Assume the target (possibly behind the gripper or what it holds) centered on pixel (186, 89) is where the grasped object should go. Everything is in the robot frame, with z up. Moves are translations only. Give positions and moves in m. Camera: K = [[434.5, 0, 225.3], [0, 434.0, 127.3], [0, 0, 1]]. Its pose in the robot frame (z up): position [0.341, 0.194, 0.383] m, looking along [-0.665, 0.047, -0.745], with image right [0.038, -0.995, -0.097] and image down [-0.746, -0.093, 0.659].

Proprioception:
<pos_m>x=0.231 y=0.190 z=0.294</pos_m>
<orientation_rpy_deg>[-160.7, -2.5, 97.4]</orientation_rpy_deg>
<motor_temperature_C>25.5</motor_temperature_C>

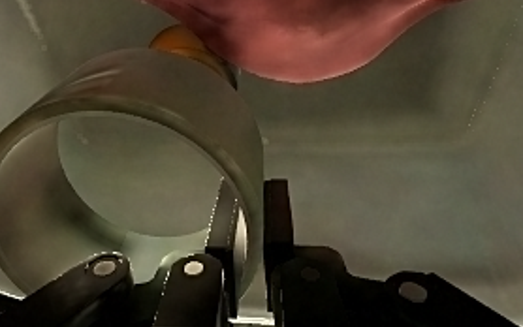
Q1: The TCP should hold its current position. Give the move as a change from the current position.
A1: x=0.000 y=0.000 z=0.000
